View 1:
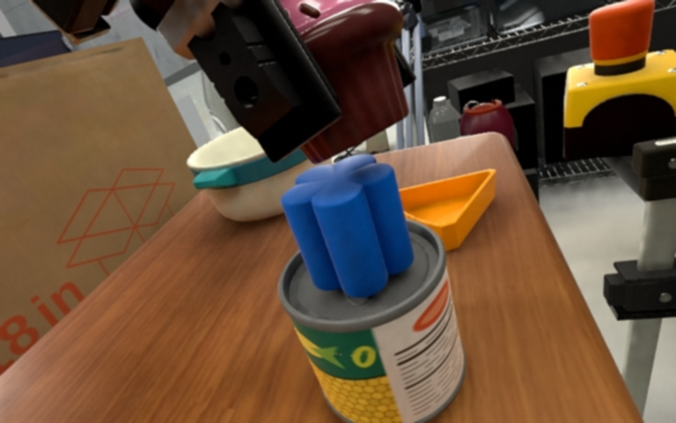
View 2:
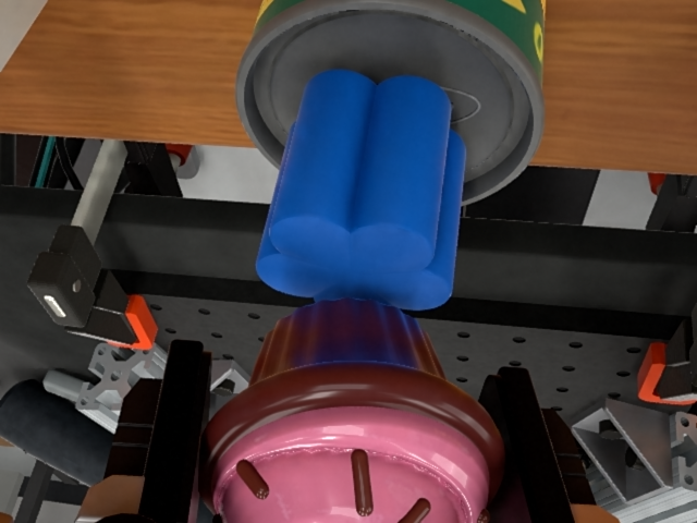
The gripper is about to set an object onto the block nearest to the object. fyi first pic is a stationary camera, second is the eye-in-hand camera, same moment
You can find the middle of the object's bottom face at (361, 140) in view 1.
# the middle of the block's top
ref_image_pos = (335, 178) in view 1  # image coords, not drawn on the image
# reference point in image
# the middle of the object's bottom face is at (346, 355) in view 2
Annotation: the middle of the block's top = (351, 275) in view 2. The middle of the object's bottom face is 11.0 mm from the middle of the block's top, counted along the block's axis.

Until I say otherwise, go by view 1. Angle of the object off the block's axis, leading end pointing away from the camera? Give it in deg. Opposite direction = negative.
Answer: -16

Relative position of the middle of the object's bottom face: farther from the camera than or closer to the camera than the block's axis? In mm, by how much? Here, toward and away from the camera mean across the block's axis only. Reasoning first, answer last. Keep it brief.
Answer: View 1: leading end at (361, 140), block at (335, 178)
View 2: leading end at (346, 355), block at (351, 275)
Let g be the gap along the axis, d the offset away from view 1's camera, and s the offset to the right in view 1
s ≈ 11.2 mm
In view 1 it looks 8.6 mm out along the axis: 0.93 g + 0.37 d - 0.02 s = 8.6
In view 2 it looks 1.6 mm across the axis (right is positive): 0.89 d + 0.45 s = 1.6
Solving: g = 11.0 mm, d = -3.9 mm
Final answer: closer, 3.9 mm

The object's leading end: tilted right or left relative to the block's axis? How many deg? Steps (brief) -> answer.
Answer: Leading end at (361, 140)
30 mm back along its center line: (314, 48)
If it were straight, that would be at (333, 37)
The difference has a component of 20.2 px left
At about 3.55 px/mm, that's 20.2 / 3.55 = 5.7 mm
Its rear end leans asin(5.7 / 30) = 11° that way, so its leading end points right
Final answer: right, 11°
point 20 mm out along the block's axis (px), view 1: (317, 120)
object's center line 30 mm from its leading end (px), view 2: (350, 493)
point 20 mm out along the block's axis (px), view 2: (334, 372)
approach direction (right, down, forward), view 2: [0.15, -0.84, 0.52]
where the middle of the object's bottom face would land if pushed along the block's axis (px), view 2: (354, 305)
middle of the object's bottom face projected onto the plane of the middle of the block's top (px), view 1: (369, 172)
